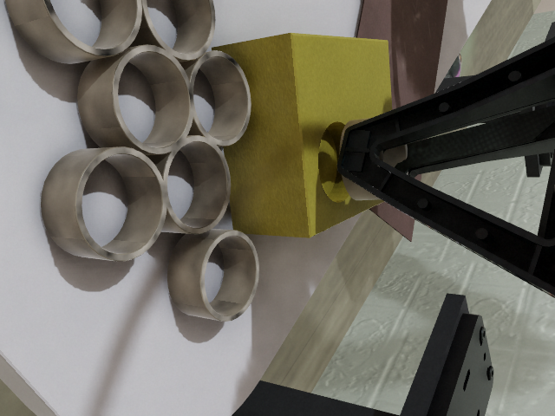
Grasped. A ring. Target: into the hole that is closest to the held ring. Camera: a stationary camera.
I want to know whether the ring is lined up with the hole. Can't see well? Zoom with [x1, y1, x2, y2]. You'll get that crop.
[250, 110, 400, 260]
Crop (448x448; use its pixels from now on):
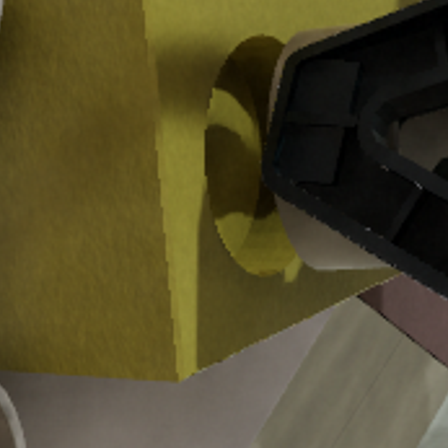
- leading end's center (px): (316, 150)
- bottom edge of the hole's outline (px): (268, 276)
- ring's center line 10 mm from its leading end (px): (407, 142)
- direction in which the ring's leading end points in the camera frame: [-0.86, 0.03, 0.51]
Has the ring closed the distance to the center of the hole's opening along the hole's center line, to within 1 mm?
no
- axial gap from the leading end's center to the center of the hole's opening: 6.6 mm
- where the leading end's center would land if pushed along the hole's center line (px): (262, 151)
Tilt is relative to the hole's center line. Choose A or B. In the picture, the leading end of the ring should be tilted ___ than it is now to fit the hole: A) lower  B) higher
B
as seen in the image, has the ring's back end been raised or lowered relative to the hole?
it's been raised.
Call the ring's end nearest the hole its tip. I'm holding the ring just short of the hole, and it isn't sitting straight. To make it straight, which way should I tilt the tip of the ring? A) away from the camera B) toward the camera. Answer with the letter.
A
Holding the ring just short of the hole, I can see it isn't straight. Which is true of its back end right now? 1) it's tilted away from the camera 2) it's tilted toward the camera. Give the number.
1
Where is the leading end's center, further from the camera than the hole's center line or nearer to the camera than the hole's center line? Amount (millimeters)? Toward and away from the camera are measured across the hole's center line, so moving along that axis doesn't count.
0.9 mm nearer
